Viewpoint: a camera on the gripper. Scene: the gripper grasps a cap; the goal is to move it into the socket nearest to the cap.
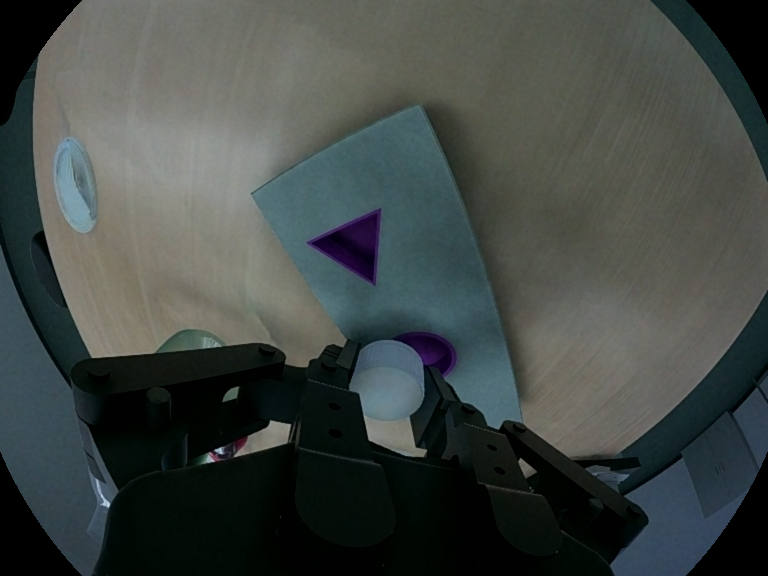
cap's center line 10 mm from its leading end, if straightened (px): [386, 387]
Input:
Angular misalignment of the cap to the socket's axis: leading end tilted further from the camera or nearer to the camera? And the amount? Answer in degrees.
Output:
further, 14°
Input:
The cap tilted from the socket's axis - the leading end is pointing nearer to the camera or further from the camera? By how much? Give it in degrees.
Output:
further, 14°
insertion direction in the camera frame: [0.09, -0.54, 0.84]
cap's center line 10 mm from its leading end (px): [386, 383]
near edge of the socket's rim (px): [420, 335]
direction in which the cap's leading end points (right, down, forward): [0.08, -0.32, 0.94]
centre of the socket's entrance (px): [418, 360]
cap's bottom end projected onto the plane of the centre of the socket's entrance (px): [390, 352]
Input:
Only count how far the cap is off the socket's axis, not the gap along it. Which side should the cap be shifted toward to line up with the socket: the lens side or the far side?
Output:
the far side
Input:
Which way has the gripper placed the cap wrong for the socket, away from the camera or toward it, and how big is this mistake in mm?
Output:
Toward the camera, 4.4 mm.
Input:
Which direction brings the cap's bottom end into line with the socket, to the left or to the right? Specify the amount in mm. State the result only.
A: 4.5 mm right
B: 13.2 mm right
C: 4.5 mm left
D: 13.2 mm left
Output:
B
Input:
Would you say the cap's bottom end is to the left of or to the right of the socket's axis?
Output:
left
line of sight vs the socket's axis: 47°
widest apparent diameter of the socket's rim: 68 px
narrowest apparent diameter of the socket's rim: 46 px
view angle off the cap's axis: 35°
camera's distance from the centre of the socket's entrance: 13.8 cm
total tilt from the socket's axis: 14°
